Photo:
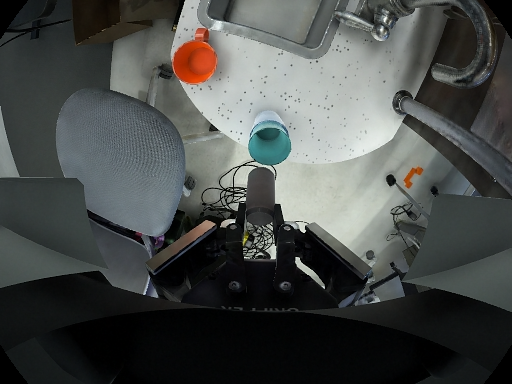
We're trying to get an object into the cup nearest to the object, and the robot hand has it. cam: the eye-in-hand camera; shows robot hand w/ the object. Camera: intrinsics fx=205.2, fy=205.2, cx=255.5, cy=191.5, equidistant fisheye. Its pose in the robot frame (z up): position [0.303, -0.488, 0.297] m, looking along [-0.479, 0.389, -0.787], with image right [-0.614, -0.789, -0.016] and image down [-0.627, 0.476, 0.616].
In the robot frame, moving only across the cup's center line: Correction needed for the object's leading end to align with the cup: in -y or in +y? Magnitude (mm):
-y, 19 mm

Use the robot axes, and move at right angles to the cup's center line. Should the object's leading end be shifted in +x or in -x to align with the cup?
+x

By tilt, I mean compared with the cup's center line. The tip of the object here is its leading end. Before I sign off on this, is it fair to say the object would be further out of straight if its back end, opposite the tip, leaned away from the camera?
Yes

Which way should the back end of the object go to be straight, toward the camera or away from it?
Toward the camera, by 13°.

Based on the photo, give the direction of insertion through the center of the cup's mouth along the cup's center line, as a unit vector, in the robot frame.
[0.00, 0.00, -1.00]

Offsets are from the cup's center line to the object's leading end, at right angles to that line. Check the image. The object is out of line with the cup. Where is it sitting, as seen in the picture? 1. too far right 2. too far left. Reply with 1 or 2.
2

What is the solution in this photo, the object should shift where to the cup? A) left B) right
B

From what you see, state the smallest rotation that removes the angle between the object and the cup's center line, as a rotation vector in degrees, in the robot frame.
[9, 9, 0]

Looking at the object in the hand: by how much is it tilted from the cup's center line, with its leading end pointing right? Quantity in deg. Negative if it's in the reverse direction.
3

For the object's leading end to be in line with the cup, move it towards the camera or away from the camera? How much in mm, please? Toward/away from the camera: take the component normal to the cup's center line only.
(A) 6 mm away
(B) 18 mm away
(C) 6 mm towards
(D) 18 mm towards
D

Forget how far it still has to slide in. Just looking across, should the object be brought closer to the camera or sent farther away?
closer
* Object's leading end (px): x=261, y=174
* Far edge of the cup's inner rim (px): x=270, y=165
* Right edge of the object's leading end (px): x=273, y=174
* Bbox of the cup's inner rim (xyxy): [249, 128, 290, 164]
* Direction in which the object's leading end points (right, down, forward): [0.05, -0.78, 0.63]

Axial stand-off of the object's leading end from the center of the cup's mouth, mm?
Hard to tell at this size: about 11 to 35 mm. A closer look would settle it.
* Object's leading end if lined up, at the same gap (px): x=270, y=159
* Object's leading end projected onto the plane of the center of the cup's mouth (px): x=261, y=162
